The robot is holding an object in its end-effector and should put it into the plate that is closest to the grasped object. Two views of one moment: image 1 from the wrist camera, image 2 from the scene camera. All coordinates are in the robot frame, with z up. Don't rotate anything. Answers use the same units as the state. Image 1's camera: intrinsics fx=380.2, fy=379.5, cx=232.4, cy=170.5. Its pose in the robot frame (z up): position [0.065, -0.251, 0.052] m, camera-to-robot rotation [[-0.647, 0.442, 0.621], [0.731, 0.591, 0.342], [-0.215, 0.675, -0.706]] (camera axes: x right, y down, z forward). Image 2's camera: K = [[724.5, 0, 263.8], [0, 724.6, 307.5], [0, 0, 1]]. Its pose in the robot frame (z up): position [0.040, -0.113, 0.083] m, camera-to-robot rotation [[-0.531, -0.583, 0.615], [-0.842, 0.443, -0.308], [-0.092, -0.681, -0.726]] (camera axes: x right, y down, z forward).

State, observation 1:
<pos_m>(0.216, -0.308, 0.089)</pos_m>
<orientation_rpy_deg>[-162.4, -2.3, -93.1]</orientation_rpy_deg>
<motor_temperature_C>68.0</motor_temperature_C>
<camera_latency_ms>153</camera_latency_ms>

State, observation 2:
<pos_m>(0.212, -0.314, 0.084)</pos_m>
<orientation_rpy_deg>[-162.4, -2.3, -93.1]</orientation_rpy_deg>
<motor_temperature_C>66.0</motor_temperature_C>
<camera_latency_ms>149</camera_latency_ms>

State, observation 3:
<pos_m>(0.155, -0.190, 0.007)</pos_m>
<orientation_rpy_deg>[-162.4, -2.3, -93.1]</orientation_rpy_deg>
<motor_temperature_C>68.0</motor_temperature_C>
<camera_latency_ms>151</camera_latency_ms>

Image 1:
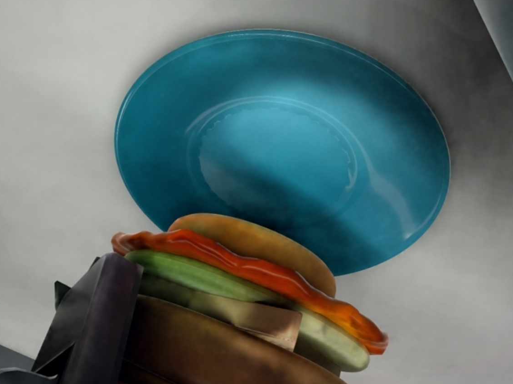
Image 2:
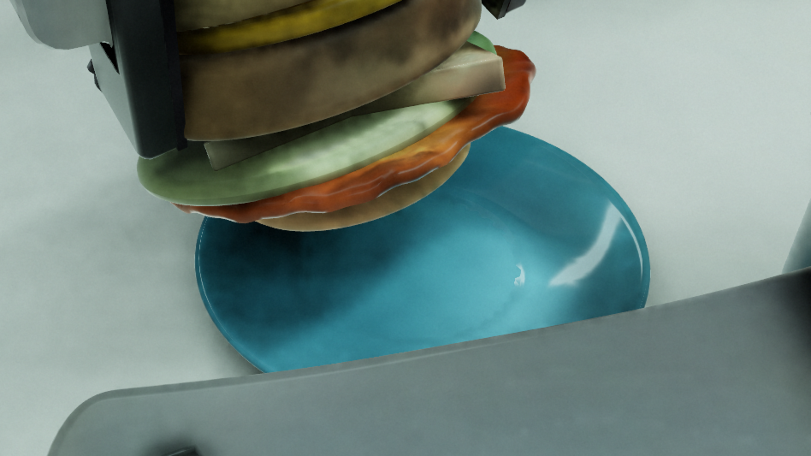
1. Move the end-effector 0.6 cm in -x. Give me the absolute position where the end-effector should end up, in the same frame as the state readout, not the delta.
(0.149, -0.190, 0.007)
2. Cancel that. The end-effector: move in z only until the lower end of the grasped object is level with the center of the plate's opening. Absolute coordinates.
(0.155, -0.190, -0.007)
